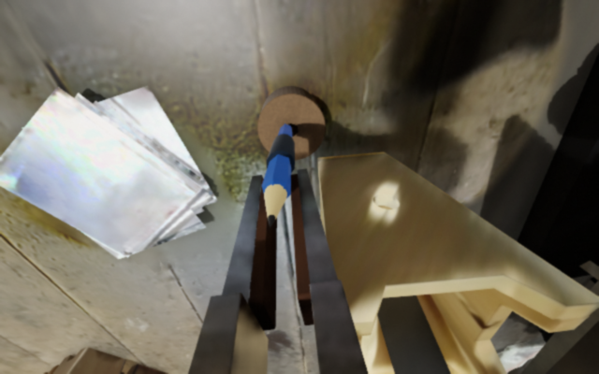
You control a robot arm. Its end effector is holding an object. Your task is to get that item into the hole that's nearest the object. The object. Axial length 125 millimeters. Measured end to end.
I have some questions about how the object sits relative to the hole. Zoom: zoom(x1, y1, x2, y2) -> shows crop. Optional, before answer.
zoom(240, 100, 340, 200)
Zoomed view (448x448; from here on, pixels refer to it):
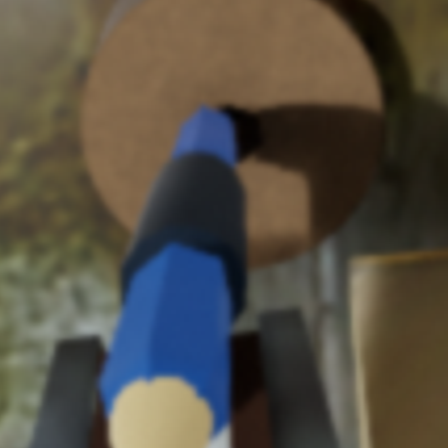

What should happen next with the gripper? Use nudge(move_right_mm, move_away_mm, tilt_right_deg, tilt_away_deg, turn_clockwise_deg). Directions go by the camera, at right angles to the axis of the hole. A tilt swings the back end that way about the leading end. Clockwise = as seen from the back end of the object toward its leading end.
nudge(4.2, 1.1, 1, 8, 0)

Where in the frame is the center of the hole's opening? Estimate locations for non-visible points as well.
(233, 135)

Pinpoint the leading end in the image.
(208, 135)

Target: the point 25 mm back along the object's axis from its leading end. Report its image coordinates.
(203, 166)

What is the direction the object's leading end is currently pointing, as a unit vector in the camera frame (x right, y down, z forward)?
[-0.03, -0.41, 0.91]

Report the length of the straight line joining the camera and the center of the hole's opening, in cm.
17.3 cm

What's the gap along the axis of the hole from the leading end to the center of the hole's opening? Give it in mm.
3 mm

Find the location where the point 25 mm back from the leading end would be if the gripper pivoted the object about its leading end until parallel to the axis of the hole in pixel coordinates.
(209, 190)

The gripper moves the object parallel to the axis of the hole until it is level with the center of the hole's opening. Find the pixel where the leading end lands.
(208, 129)
